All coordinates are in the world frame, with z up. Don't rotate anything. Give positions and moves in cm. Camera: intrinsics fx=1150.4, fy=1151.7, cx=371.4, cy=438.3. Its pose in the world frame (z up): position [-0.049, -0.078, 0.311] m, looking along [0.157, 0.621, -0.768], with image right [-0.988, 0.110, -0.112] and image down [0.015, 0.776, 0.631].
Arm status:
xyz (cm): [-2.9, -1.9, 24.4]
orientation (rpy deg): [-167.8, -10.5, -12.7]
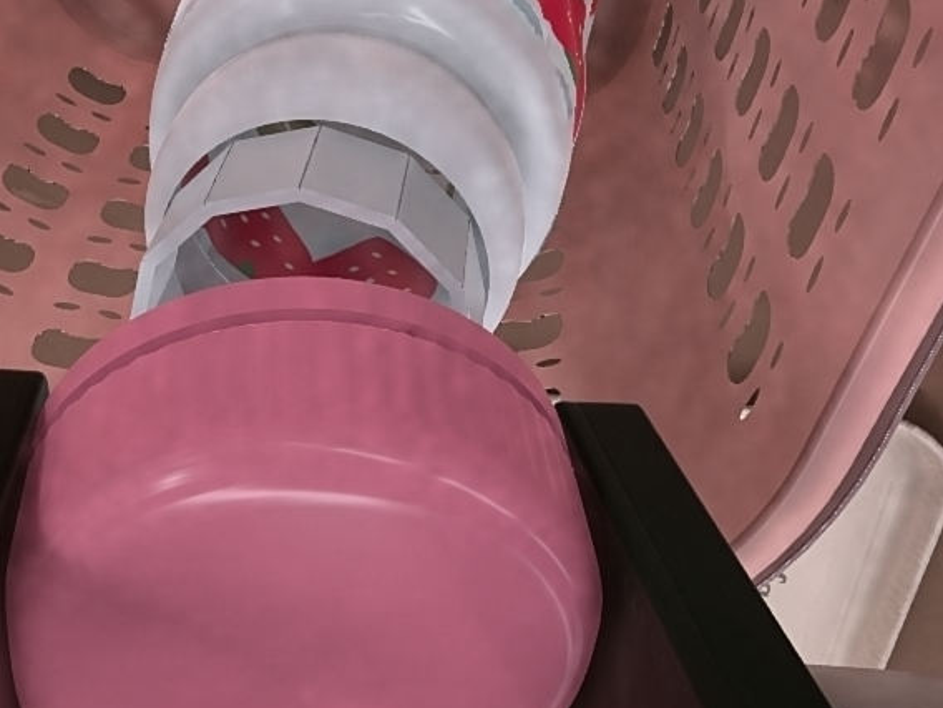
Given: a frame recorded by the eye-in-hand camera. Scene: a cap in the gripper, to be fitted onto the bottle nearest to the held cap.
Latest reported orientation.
[-167.8, -10.5, -12.7]

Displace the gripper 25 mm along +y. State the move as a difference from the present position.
[0.0, 2.5, 0.0]
